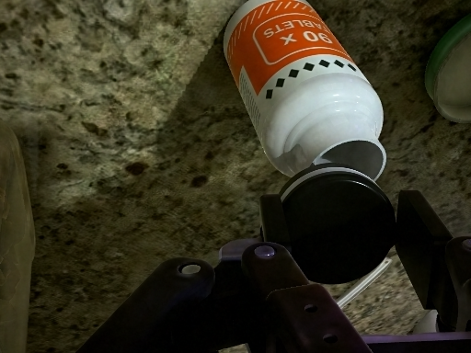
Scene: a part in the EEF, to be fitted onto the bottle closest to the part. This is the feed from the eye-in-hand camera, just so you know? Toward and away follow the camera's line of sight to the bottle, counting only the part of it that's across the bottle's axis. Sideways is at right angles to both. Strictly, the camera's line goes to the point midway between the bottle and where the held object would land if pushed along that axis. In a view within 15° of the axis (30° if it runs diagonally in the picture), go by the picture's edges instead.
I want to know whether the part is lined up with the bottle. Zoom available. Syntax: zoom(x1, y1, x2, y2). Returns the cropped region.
zoom(220, 90, 450, 320)
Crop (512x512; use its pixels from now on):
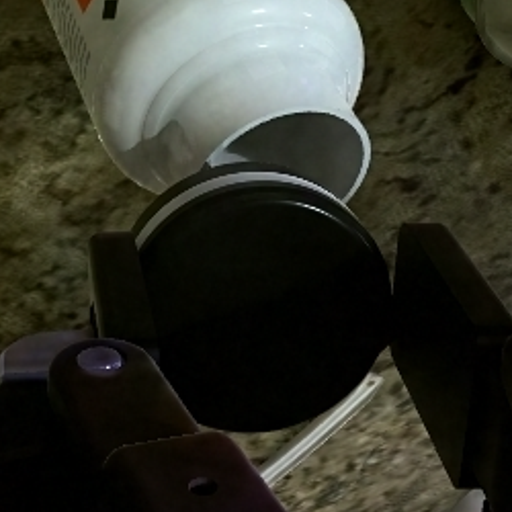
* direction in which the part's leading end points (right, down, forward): [-0.03, -0.32, 0.95]
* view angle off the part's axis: 26 degrees

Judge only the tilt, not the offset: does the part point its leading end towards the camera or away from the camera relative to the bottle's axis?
away

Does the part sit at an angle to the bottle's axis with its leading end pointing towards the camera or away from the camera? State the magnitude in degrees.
27 degrees away
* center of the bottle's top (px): (281, 179)
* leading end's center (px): (241, 281)
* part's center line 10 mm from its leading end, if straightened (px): (264, 329)
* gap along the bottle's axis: 15.8 mm
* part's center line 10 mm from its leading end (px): (254, 307)
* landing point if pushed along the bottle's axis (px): (207, 212)
